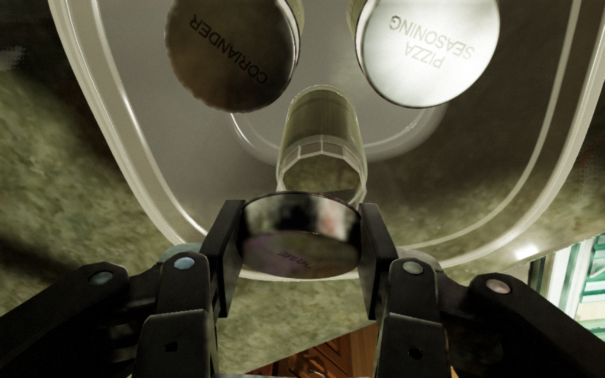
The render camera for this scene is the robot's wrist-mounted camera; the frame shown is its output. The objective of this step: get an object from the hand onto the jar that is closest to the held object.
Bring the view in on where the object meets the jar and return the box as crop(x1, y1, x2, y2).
crop(180, 120, 380, 320)
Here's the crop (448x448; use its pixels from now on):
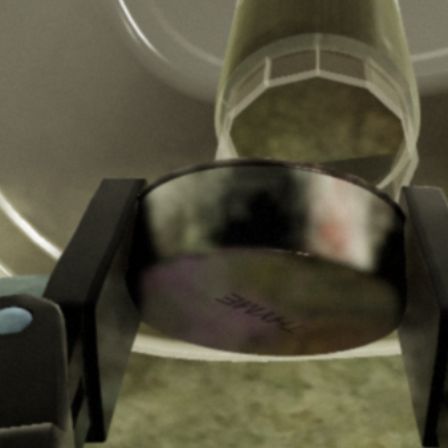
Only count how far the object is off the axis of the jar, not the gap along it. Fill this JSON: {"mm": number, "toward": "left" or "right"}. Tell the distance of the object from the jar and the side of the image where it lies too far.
{"mm": 8, "toward": "left"}
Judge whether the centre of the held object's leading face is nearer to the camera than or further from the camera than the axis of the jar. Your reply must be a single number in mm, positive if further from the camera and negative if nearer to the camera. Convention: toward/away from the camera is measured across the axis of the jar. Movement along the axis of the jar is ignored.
-1
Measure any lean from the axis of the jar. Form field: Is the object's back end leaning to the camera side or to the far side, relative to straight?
The back end leans 24° to the far side.
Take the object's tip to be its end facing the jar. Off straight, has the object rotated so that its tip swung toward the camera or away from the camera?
Toward the camera
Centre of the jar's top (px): (316,160)
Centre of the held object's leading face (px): (269,229)
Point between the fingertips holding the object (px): (266,230)
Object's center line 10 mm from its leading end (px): (265,287)
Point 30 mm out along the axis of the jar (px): (315,266)
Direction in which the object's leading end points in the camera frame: [0.06, -0.84, 0.54]
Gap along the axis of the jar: 23 mm
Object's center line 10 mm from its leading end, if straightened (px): (266,270)
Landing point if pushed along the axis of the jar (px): (275,154)
